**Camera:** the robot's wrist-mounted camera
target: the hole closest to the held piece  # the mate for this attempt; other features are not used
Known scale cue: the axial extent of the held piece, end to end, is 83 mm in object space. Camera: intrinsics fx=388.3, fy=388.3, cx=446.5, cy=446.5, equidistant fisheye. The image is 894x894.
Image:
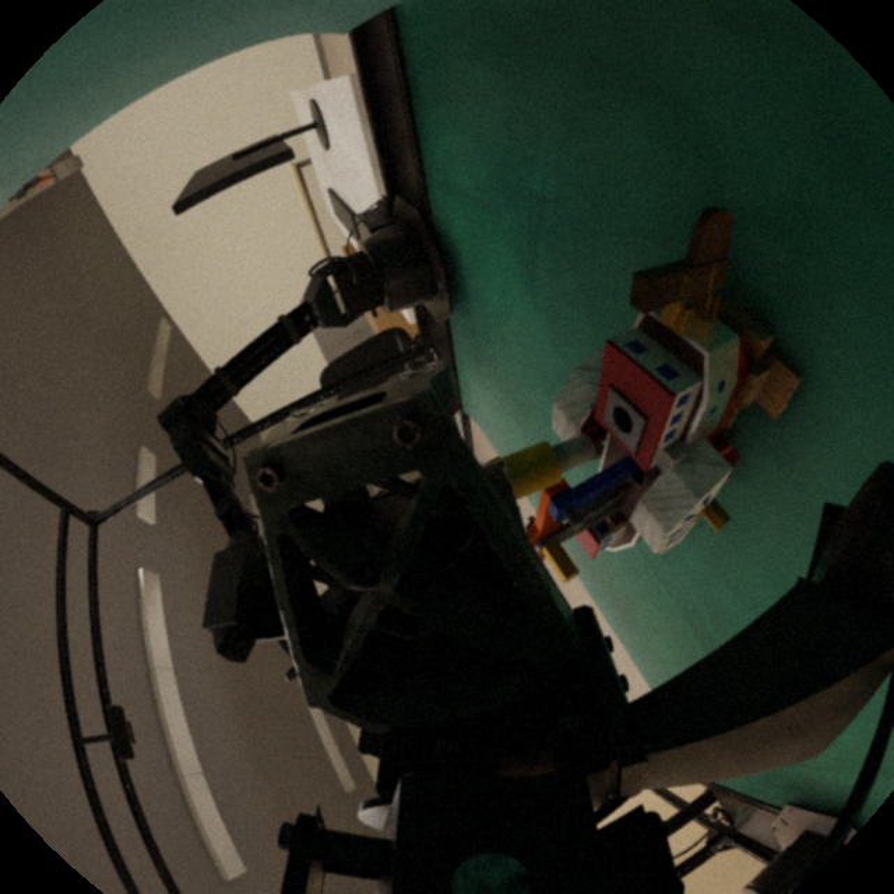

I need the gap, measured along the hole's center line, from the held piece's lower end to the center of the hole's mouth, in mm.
17.0 mm
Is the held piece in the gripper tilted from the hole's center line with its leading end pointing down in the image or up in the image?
Down
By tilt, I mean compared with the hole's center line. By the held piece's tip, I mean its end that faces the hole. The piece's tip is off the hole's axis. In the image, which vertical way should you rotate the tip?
Up
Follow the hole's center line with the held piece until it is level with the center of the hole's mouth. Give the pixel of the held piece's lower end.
(614, 431)
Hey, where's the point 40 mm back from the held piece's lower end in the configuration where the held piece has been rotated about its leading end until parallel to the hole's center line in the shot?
(523, 481)
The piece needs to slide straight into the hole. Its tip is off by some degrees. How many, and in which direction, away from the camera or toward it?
8 degrees, toward the camera.
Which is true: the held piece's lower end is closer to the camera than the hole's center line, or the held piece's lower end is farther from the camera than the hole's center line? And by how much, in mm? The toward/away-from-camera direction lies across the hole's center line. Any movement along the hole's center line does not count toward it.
Farther, 12.2 mm
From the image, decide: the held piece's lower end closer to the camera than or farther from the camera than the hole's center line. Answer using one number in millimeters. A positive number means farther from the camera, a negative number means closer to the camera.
+12.2
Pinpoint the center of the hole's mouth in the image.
(622, 419)
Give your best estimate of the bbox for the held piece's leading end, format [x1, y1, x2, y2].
[584, 434, 596, 457]
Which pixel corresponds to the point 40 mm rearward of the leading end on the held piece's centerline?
(517, 475)
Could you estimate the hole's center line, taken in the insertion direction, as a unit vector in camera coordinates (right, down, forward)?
[0.89, -0.43, 0.14]
